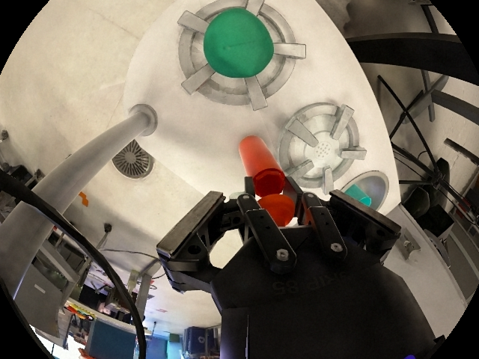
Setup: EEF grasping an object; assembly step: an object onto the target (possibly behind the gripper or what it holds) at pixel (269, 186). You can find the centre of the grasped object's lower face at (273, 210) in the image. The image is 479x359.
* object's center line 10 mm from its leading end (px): (275, 219)
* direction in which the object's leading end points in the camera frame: [-0.01, -0.56, 0.83]
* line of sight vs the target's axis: 38°
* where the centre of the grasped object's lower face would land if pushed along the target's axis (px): (266, 189)

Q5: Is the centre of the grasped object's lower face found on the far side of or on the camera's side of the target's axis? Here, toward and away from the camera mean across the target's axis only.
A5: far side

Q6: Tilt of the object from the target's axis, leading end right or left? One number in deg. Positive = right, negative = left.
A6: 3
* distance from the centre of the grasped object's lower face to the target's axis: 4 mm
